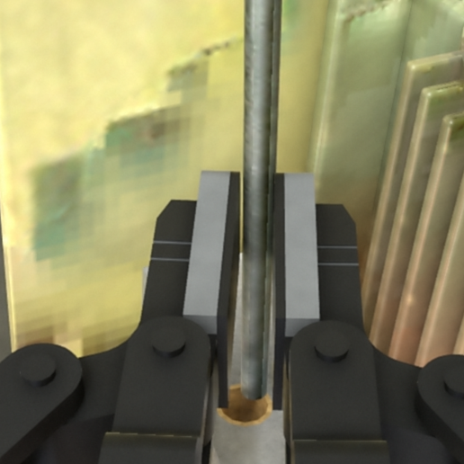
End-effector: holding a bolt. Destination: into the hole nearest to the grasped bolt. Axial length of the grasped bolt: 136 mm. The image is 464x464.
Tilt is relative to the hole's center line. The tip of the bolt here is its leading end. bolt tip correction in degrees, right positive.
-4
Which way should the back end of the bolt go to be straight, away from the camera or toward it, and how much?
Away from the camera, 6 degrees.
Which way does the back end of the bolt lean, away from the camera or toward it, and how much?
Toward the camera, 6 degrees.
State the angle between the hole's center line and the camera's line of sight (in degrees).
43°
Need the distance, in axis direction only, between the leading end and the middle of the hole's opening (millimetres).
3.0 mm
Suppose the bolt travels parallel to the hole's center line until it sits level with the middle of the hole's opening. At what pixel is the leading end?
(253, 399)
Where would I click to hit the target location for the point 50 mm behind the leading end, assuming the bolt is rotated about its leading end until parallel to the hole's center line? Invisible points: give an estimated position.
(276, 200)
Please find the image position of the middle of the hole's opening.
(243, 404)
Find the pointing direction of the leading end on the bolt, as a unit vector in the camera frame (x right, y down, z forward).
[-0.01, 0.67, 0.74]
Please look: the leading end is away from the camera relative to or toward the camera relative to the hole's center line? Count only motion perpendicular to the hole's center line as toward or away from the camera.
Away
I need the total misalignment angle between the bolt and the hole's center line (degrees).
7°
